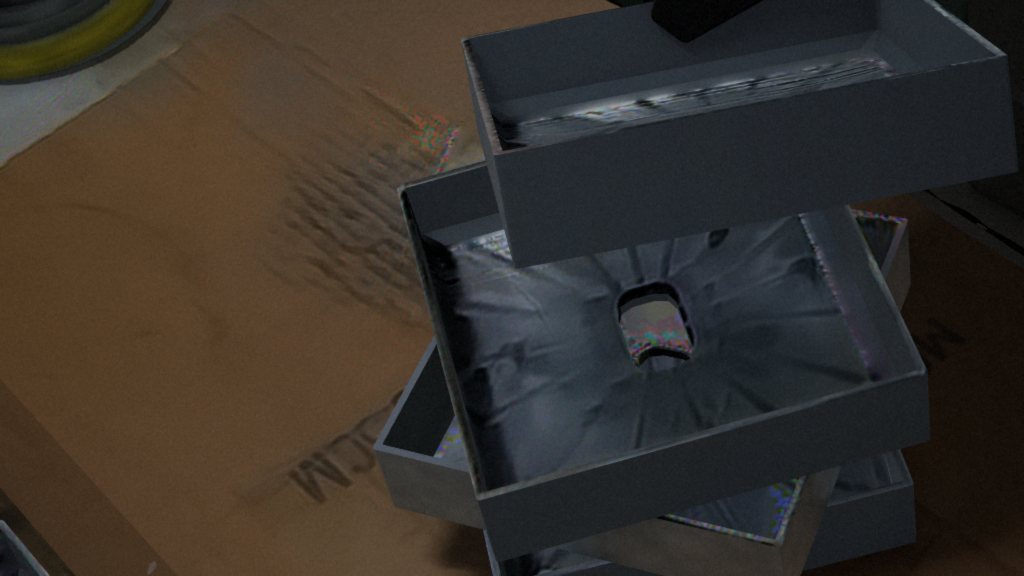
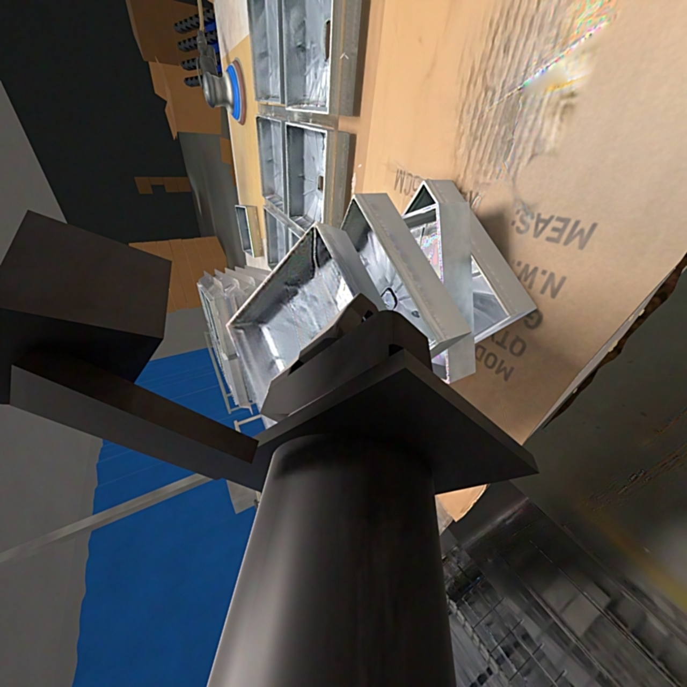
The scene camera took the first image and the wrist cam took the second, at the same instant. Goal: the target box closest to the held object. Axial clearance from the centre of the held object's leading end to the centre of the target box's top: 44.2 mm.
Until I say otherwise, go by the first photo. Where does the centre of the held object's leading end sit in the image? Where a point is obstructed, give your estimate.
[721, 152]

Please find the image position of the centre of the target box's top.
[644, 273]

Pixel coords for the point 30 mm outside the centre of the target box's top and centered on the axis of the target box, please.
[631, 204]

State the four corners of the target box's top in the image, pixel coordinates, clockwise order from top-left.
[394, 184], [789, 75], [930, 374], [475, 502]

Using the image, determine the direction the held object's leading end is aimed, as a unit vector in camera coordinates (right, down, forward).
[0.18, 0.92, 0.35]

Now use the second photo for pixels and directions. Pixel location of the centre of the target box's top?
[359, 310]

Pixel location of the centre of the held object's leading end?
[325, 352]

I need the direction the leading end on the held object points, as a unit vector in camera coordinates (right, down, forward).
[0.61, -0.08, 0.79]

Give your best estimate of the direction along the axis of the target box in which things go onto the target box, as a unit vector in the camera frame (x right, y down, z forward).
[0.87, -0.25, 0.43]

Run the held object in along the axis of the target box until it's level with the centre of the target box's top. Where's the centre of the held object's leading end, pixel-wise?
[371, 339]

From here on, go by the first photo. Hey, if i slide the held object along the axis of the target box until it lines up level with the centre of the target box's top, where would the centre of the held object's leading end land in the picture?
[735, 256]

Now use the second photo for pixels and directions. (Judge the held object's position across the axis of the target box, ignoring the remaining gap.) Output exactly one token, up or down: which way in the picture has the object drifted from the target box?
down

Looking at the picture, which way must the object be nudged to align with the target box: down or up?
Up

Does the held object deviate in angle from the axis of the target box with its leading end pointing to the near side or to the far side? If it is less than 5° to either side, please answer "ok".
far side

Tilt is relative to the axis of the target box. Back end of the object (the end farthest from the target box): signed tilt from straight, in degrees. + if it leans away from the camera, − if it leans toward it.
-26°

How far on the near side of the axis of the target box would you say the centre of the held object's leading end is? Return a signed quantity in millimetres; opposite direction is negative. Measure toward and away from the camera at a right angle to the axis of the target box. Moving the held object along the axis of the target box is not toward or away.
7.2

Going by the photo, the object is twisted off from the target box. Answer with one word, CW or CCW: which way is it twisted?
CW

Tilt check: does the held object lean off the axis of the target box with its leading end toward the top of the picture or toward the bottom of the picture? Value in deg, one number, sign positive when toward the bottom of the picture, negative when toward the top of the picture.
6

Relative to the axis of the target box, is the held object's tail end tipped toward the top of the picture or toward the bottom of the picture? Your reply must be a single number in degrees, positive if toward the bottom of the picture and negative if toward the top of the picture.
-6
